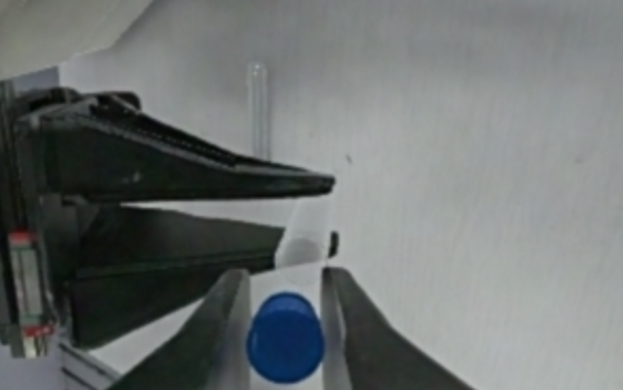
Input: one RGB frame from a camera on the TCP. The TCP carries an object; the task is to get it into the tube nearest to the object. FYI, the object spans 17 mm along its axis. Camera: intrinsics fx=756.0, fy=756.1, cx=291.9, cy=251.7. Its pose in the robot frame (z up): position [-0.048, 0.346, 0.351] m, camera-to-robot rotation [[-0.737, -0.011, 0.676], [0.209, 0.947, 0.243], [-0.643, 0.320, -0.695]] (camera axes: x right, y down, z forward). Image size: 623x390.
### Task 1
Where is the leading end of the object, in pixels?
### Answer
[286, 318]
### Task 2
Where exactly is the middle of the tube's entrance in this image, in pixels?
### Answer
[301, 260]
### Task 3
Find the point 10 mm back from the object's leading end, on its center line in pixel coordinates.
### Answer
[286, 334]
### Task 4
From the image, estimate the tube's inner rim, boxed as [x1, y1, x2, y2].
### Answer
[276, 236, 326, 284]
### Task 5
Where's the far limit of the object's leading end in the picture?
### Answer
[279, 345]
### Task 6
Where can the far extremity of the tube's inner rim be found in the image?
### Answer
[295, 283]
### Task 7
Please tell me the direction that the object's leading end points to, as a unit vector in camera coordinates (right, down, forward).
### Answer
[0.01, -0.20, 0.98]
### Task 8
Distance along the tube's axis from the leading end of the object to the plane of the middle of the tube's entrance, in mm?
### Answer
35.3 mm
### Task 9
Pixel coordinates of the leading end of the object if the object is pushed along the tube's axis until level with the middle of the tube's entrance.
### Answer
[300, 264]
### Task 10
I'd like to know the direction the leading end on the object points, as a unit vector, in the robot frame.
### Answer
[0.66, 0.05, -0.75]
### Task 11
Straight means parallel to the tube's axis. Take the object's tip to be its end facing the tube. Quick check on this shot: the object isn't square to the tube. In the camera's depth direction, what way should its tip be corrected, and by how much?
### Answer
Toward the camera, 5°
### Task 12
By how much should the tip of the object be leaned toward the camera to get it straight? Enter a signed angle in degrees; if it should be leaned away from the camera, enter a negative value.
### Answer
5°
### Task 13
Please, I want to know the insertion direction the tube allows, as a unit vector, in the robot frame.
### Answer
[0.59, 0.00, -0.81]
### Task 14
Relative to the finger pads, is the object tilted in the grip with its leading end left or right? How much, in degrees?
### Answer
1° right
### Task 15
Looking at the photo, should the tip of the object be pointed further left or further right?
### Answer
It should be pointed further right.
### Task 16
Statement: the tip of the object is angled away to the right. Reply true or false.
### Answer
false
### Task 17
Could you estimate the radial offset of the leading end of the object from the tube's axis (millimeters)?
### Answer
0.9
